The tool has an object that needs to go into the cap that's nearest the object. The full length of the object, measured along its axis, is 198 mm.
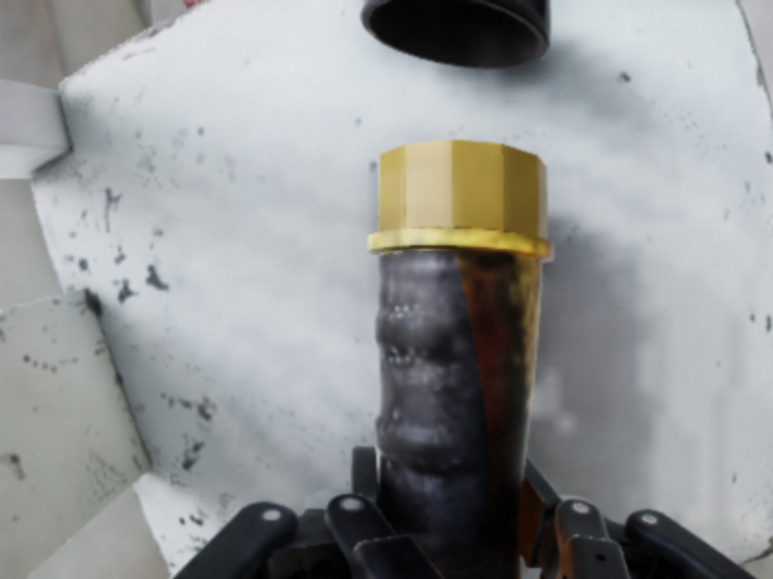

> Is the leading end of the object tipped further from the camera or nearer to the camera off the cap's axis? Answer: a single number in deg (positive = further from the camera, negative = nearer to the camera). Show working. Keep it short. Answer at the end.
If it were straight, the object would be seen about 79° from end-on
It's seen about 75° from end-on
Its rear end leans 79 - 75 = 4° nearer to the camera, so its leading end points further from the camera
Final answer: 4

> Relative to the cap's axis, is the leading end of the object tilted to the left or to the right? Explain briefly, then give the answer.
Leading end at (461, 164)
50 mm back along its center line: (458, 342)
If it were straight, that would be at (430, 337)
The difference has a component of 27.6 px to the right
At about 3.59 px/mm, that's 27.6 / 3.59 = 7.7 mm
Its rear end leans asin(7.7 / 50) = 9° that way, so its leading end points to the left
Final answer: Left

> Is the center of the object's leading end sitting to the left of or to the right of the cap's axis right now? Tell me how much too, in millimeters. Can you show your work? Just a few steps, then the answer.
Leading end at (461, 164), cap at (454, 35)
Gap along the axis ≈ 38.2 mm
Pushed straight in, it lands at (480, 42)
Its miss has a component of 27.2 px to the right
Scale that way ≈ 3.64 px/mm
Offset = 27.2 / 3.64 = 7.5 mm
Final answer: Right, 7.5 mm

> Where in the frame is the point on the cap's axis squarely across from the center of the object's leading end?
(434, 157)
